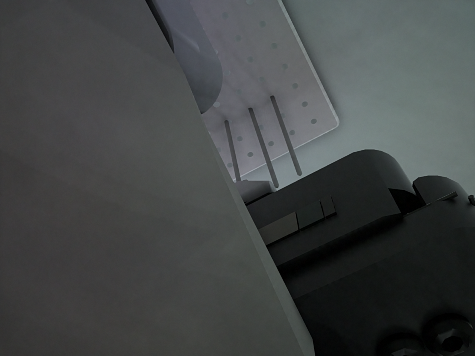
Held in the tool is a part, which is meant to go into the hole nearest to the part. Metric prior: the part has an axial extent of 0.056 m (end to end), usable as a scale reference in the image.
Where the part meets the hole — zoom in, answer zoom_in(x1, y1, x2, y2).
zoom_in(170, 90, 270, 190)
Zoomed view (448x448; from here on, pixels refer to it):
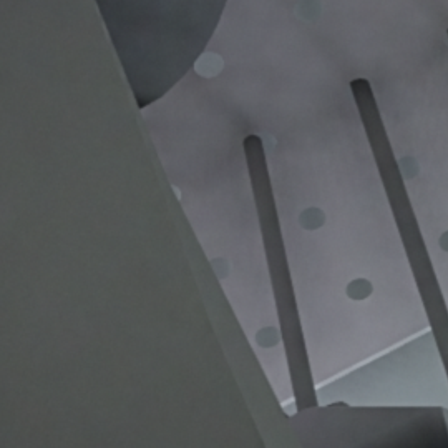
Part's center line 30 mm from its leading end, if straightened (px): [299, 353]
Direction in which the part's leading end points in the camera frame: [-0.13, -0.64, 0.76]
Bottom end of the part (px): [251, 138]
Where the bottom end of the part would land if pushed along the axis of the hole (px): [250, 134]
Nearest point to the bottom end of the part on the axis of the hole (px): [262, 148]
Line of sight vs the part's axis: 35 degrees
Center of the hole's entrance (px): [261, 143]

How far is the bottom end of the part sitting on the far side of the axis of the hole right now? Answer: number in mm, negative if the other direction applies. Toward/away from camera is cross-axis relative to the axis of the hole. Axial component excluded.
-1.2

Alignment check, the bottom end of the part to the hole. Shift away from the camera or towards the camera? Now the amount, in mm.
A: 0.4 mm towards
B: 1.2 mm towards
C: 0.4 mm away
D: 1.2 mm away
D
